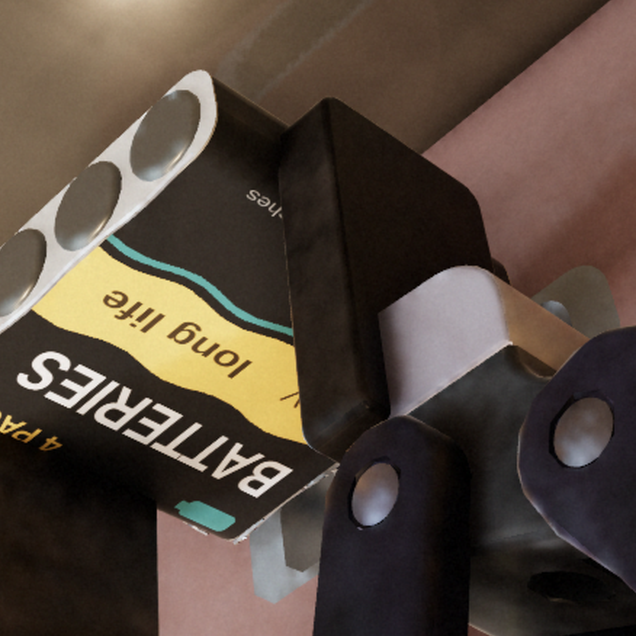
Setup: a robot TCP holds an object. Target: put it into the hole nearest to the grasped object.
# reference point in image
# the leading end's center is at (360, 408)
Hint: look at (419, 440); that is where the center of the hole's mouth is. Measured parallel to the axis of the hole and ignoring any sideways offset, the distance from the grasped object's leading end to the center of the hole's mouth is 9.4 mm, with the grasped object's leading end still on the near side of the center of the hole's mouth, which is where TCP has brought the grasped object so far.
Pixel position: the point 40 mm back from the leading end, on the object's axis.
(70, 251)
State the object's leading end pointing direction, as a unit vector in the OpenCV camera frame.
[0.71, 0.46, 0.53]
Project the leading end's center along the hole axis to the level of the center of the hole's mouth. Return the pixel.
(422, 437)
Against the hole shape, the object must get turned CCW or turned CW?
CW
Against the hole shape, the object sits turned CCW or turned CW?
CCW
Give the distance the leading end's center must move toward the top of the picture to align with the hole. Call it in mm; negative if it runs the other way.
-0.4
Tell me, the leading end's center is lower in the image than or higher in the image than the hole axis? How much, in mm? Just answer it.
higher, 0.4 mm
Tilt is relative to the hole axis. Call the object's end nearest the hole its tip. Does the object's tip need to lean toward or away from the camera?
It needs to lean toward the camera.
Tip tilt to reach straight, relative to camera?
2° toward the camera.
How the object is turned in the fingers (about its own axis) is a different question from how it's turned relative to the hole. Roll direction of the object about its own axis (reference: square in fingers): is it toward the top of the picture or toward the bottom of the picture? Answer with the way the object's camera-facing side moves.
up
